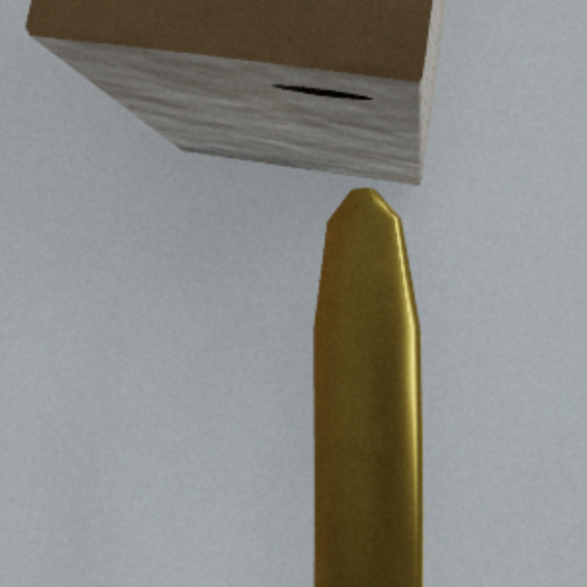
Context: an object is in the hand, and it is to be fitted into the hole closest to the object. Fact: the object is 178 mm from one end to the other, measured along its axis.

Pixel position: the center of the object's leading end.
[363, 189]

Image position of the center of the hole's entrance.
[321, 92]

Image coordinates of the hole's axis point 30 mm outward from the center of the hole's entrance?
[250, 502]

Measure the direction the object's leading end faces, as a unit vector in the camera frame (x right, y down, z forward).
[-0.01, -0.98, 0.21]

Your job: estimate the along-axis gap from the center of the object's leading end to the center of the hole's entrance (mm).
7.4 mm

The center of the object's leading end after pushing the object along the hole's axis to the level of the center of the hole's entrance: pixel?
[379, 80]

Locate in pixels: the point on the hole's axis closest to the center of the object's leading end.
[305, 191]

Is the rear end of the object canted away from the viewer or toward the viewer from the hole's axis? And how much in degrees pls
Toward, 2°

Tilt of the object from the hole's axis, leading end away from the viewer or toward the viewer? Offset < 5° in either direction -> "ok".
ok

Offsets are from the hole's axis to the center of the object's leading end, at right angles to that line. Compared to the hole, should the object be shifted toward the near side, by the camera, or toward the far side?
Toward the far side, 6.2 mm.

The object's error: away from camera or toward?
Toward the camera.

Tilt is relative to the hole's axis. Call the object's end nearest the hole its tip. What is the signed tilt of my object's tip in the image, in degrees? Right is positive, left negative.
-11°

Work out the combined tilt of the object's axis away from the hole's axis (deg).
11°
